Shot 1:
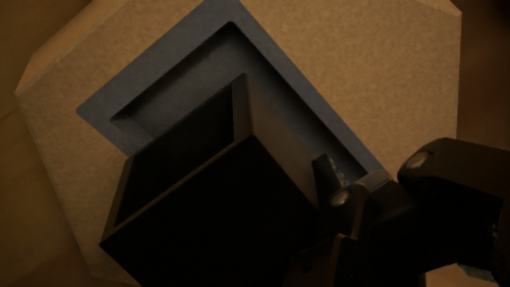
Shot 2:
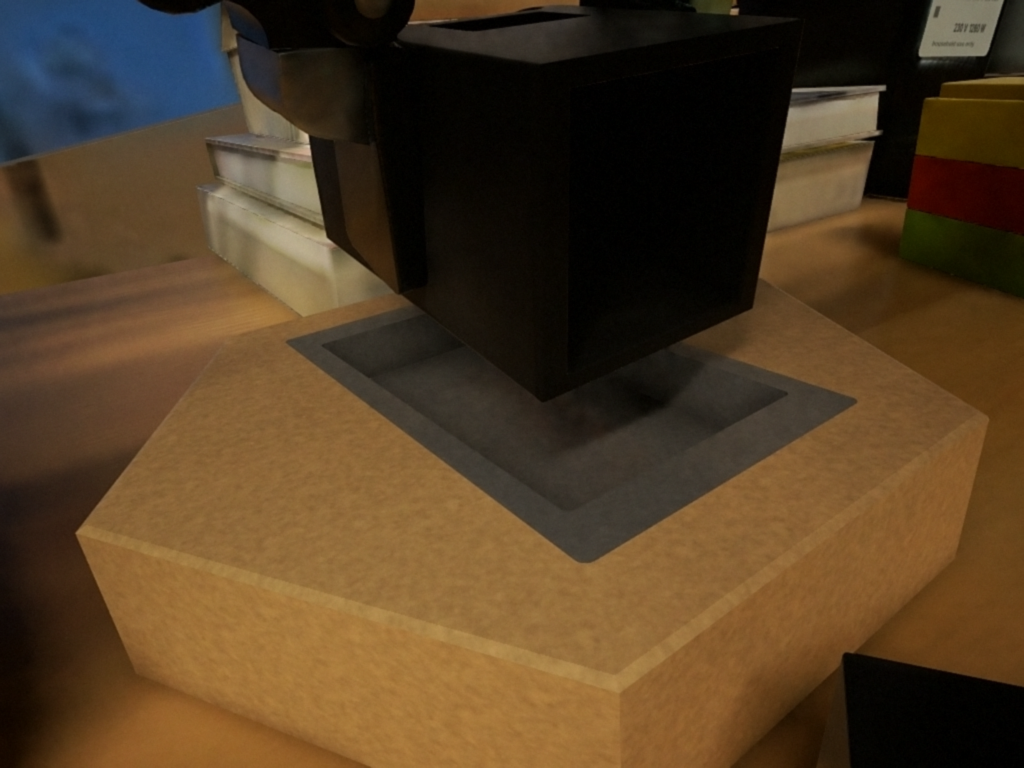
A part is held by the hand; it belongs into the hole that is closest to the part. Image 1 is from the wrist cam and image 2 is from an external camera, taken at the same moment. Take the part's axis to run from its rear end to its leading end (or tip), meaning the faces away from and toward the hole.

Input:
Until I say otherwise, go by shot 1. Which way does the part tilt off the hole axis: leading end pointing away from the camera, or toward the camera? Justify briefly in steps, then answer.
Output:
If it were straight, the part would be seen about 41° from end-on
It's seen about 32° from end-on
Its rear end leans 41 - 32 = 9° toward the camera, so its leading end points away from the camera
Answer: Away

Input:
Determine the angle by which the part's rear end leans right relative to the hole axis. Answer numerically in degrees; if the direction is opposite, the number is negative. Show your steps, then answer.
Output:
Leading end at (265, 212)
30 mm back along its center line: (275, 271)
If it were straight, that would be at (278, 284)
The difference has a component of 1.1 px left
At about 3.74 px/mm, that's 1.1 / 3.74 = 0.3 mm
Its rear end leans asin(0.3 / 30) = 1° that way, so its leading end points right
Answer: -1

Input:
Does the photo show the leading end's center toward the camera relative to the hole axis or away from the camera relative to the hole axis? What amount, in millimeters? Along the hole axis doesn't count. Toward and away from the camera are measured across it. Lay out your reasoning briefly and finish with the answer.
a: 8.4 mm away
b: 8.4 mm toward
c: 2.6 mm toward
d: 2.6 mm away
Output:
Shot 1: leading end at (265, 212), hole at (257, 159)
Shot 2: leading end at (510, 268), hole at (520, 365)
Let g be the gap along the axis, d the offset away from shot 1's camera, and s the offset to the right in shot 1
s ≈ -0.2 mm
In shot 1 it looks 16.6 mm out along the axis: 0.58 g + 0.81 d = 16.6
In shot 2 it looks 18.9 mm out along the axis: 0.92 g + 0.4 d - 0.03 s = 18.9
Solving: g = 16.9 mm, d = 8.4 mm
Answer: a

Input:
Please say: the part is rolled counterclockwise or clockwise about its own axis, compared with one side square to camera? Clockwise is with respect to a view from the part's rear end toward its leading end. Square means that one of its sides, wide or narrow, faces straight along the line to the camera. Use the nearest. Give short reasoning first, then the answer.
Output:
Across its leading end, its midline runs from (209, 250) to (325, 172)
Square to the camera, that would run from (194, 223) to (337, 201)
So it's rolled about 28° counterclockwise
Answer: Counterclockwise

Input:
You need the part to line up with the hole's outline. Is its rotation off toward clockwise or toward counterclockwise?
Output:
It's off toward clockwise.

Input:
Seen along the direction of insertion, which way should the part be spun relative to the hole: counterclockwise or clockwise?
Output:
It should be spun counterclockwise.
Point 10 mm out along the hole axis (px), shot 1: (260, 178)
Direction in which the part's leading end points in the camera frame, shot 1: [-0.07, -0.42, 0.90]
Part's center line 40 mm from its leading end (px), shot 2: (497, 40)
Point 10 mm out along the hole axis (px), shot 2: (516, 316)
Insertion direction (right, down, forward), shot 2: [0.08, 0.90, 0.42]
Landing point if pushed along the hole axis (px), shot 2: (517, 349)
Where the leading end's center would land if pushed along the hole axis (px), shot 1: (260, 179)

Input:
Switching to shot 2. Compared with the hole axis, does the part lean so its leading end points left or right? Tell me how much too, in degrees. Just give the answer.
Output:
Left, 1 degree
